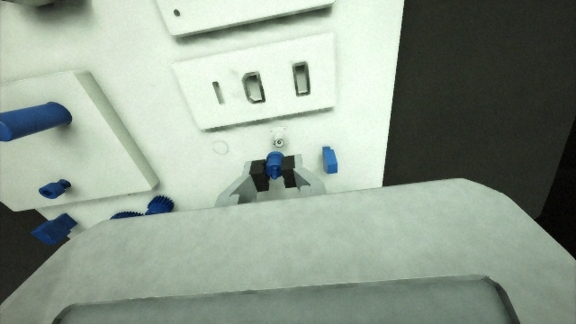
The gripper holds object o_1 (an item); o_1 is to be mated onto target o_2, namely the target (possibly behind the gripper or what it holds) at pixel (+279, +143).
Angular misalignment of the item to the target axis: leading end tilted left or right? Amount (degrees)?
right, 0.6°

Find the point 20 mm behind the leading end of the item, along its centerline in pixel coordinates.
(274, 175)

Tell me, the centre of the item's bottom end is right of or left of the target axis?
left

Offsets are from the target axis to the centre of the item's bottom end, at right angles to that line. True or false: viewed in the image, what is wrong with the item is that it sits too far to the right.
False

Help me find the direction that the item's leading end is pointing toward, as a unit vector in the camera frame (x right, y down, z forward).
[-0.01, -0.62, 0.78]

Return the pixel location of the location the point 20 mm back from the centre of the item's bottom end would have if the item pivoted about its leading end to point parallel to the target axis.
(275, 172)

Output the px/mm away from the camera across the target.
1.1

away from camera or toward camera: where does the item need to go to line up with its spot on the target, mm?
toward camera, 6 mm

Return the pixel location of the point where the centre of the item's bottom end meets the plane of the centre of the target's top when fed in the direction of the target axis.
(276, 149)

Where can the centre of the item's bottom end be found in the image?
(275, 158)

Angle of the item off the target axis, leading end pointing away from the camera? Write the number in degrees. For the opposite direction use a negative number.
-8.5

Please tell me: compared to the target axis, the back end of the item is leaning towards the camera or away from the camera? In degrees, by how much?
away, 8.5°

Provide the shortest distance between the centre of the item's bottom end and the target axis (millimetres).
7 mm
